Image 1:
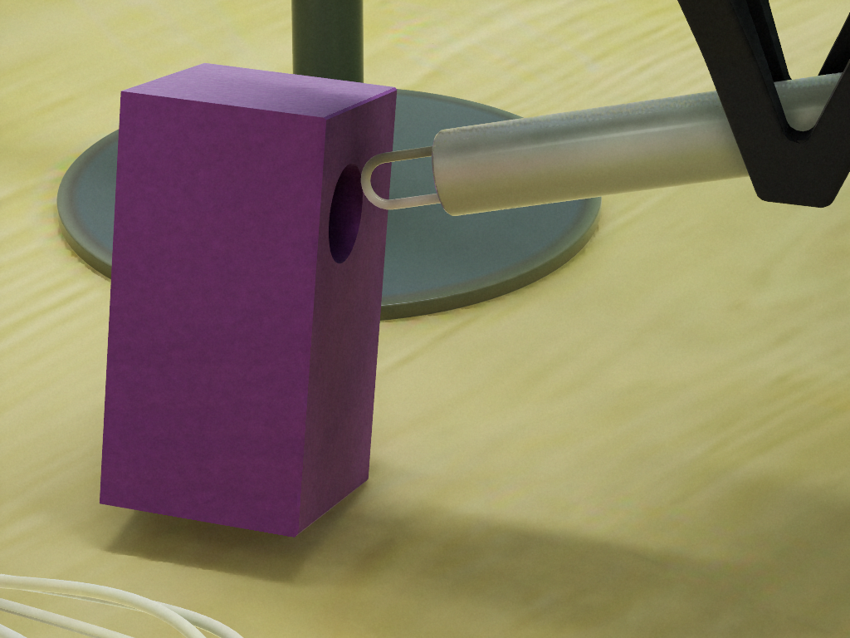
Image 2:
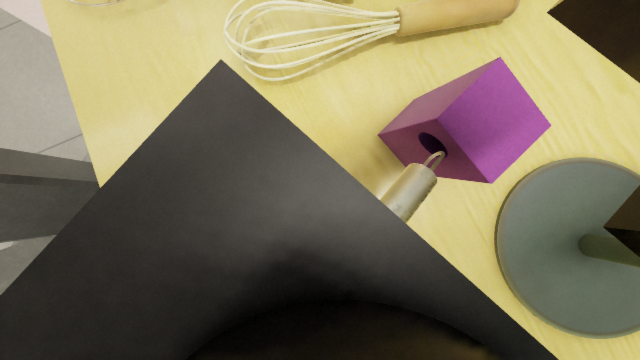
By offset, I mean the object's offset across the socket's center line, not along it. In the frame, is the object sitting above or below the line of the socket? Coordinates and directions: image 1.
Above

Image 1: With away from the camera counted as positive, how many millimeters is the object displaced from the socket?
3 mm

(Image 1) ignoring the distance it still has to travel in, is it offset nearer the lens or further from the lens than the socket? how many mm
further from the lens, 3 mm

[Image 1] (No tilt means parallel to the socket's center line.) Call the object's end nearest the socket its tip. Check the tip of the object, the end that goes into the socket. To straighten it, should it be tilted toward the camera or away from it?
Toward the camera

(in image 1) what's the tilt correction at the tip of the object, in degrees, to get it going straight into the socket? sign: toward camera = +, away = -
+3°

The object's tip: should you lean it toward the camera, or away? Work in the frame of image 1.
toward

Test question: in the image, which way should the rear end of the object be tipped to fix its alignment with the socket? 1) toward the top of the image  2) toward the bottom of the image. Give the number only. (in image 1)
2

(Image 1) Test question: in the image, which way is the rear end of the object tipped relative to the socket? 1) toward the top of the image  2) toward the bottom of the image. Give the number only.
1

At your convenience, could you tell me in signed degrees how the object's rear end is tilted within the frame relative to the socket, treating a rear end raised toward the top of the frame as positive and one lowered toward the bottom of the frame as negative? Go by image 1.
+15°
